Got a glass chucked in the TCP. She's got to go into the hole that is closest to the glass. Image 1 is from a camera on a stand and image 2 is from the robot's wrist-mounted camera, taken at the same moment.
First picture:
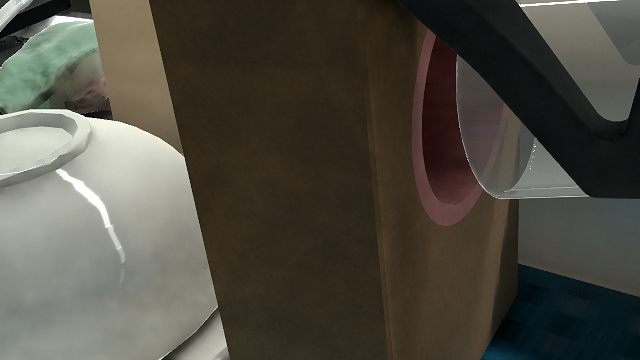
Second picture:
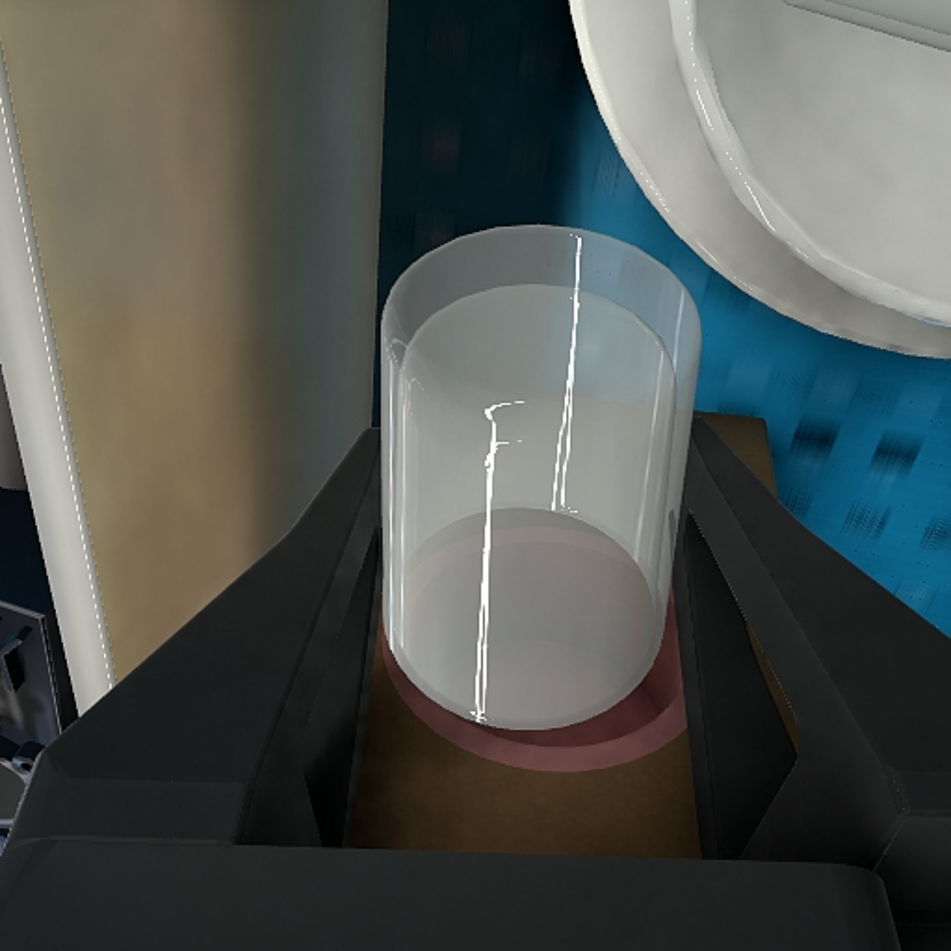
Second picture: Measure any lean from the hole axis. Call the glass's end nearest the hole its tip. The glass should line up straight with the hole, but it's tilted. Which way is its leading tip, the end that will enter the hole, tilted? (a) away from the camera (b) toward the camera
a
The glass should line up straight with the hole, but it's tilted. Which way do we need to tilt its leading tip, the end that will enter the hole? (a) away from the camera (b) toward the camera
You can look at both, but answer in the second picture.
b
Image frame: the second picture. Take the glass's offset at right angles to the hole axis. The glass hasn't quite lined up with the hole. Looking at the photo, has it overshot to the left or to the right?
It has overshot to the left.
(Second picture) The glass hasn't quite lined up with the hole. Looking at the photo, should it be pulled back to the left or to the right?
It should be pulled back to the right.
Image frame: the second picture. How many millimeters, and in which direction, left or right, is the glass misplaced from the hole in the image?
5 mm, left
